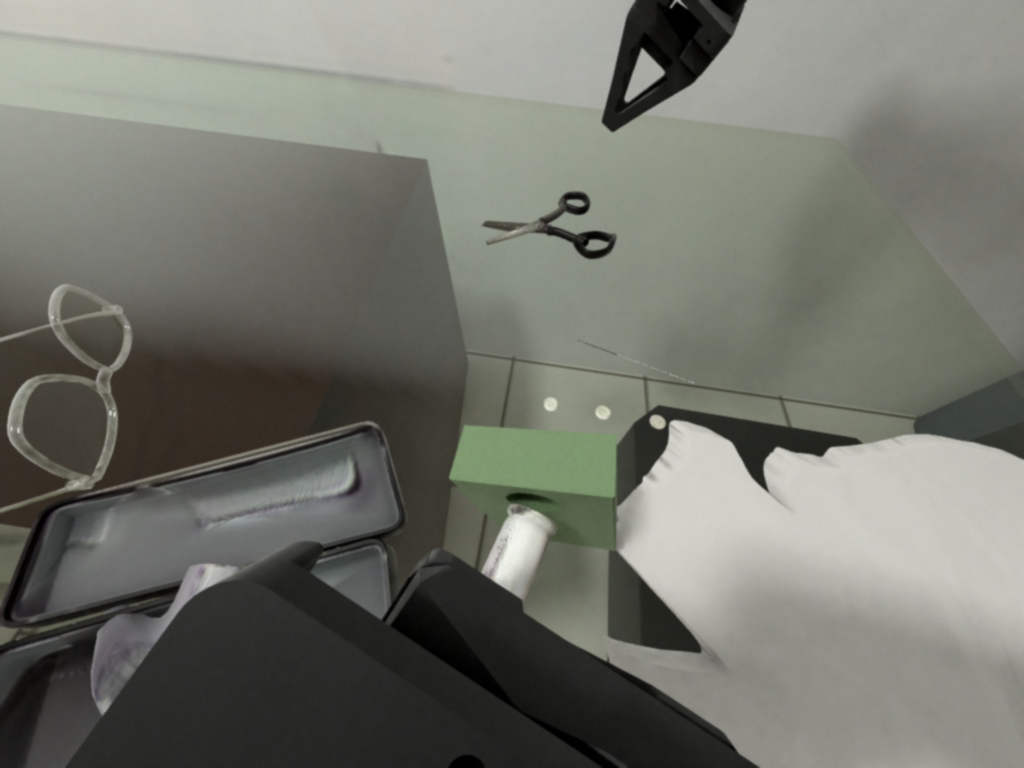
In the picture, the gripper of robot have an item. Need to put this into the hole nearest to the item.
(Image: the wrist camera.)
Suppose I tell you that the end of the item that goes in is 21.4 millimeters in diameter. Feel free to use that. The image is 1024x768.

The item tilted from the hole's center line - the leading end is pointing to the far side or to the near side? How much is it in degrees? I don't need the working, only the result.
3° to the near side

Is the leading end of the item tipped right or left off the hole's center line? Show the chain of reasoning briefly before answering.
Leading end at (533, 515)
20 mm back along its center line: (513, 564)
If it were straight, that would be at (525, 568)
The difference has a component of 13.1 px left
At about 2.63 px/mm, that's 13.1 / 2.63 = 5.0 mm
Its tail end leans asin(5.0 / 20) = 14° that way, so its leading end points right
=> right

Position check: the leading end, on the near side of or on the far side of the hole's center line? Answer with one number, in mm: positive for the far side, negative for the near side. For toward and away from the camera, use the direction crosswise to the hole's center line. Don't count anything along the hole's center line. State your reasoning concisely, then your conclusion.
Leading end at (533, 515), hole at (533, 502)
Gap along the axis ≈ 4.7 mm
Pushed straight in, it lands at (535, 503)
Its miss has a component of 0.6 px to the far side
Scale that way ≈ 0.66 px/mm
Offset = 0.6 / 0.66 = 0.9 mm
=> +0.9

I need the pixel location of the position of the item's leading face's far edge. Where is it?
(533, 520)

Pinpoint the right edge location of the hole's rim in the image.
(561, 508)

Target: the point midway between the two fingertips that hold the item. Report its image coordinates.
(488, 620)

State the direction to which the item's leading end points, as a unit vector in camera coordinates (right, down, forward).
[0.43, -0.79, 0.45]

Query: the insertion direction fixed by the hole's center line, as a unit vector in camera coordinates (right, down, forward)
[0.19, -0.82, 0.54]

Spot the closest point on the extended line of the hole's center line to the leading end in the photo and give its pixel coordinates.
(531, 514)
